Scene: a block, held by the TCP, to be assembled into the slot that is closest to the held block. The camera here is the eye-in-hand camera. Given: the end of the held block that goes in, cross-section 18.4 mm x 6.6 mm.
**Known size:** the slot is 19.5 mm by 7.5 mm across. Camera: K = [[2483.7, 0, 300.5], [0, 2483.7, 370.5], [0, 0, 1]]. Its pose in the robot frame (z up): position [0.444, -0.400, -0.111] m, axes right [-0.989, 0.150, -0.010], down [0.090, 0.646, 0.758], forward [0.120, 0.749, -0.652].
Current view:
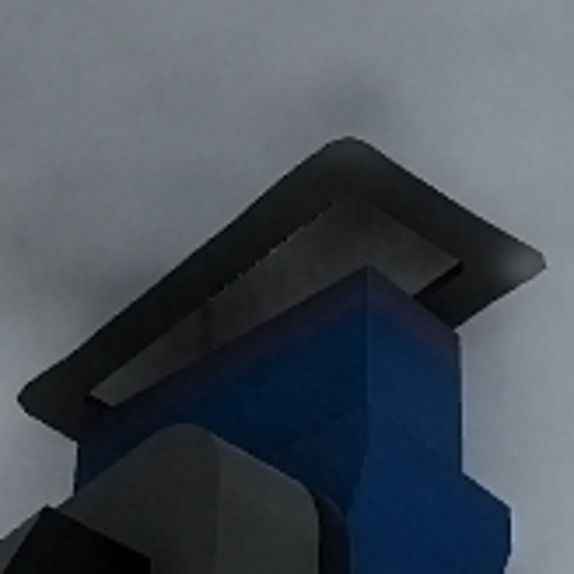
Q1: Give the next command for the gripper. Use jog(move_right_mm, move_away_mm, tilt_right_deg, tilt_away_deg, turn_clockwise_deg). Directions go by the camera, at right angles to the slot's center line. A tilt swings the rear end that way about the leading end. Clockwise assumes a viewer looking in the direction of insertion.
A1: jog(0.1, -1.9, 1, -1, -7)
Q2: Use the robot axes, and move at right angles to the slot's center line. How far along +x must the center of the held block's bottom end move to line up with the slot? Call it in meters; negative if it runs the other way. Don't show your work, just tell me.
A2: -0.0004
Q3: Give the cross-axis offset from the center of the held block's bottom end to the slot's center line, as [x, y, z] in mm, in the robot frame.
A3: [-0.4, -1.9, 0.0]
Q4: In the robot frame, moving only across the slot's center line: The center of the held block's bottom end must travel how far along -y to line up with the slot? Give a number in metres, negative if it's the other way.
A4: 0.0019
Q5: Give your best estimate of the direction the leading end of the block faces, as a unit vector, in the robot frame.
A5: [-0.02, -0.02, -1.00]
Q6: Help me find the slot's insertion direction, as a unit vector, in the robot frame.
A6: [0.00, 0.00, -1.00]
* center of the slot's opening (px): x=267, y=336
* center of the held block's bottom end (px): x=265, y=382
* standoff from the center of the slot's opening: 0.0012 m
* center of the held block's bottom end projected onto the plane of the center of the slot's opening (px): x=265, y=362
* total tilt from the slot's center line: 2°
